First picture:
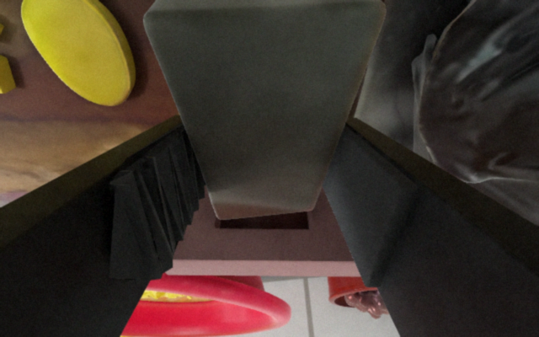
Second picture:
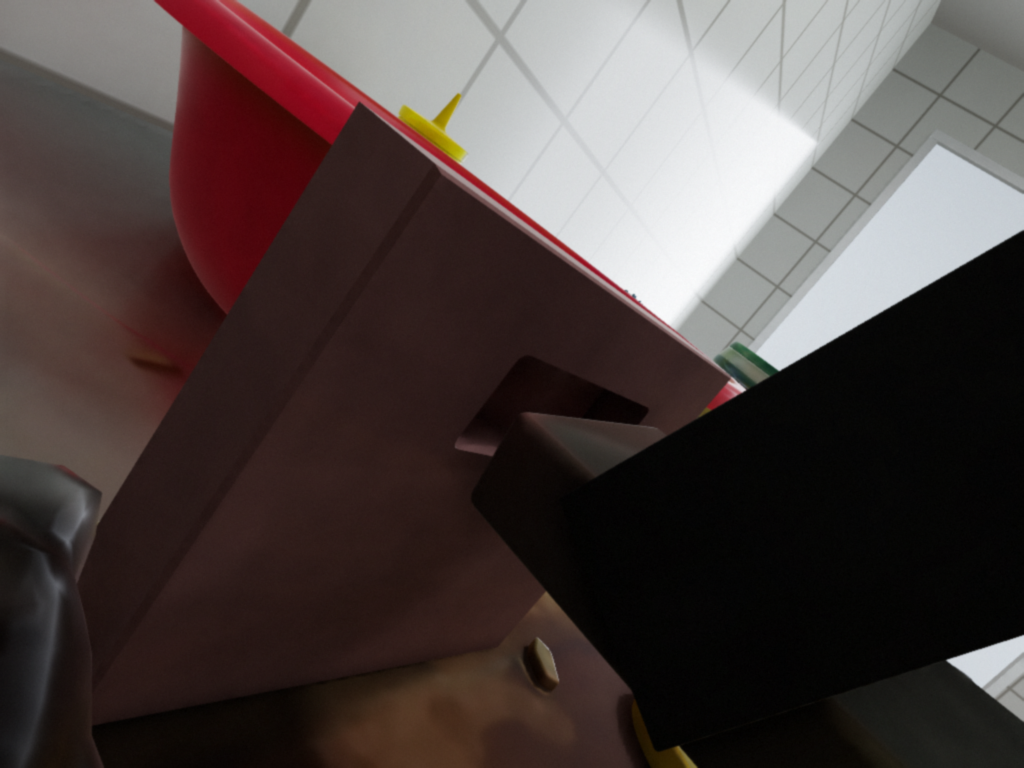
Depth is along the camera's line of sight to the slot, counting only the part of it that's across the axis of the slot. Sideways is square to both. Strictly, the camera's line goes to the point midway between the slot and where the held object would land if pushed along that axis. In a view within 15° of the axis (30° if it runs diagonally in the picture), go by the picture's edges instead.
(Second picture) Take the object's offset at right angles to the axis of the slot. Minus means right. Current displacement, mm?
3.0 mm

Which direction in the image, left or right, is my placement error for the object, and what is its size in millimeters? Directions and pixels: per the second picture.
Left, 3.0 mm

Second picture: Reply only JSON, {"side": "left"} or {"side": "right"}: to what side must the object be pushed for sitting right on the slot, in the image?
{"side": "right"}

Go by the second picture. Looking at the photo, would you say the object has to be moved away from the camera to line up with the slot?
No

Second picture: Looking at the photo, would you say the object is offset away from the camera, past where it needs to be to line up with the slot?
Yes

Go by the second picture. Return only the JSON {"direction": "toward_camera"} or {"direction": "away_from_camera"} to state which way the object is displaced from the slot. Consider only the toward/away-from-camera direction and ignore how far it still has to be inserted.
{"direction": "away_from_camera"}

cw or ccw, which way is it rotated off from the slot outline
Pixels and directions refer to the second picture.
ccw

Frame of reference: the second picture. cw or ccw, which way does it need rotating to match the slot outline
cw

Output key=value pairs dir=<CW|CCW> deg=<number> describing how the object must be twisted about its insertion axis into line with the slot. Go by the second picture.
dir=CW deg=7

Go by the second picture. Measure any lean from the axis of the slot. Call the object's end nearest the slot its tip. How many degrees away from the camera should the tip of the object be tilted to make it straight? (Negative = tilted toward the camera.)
-2°

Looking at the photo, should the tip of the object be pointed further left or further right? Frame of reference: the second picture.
It should be pointed further right.

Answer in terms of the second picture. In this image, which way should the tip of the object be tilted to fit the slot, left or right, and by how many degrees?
Right, 4 degrees
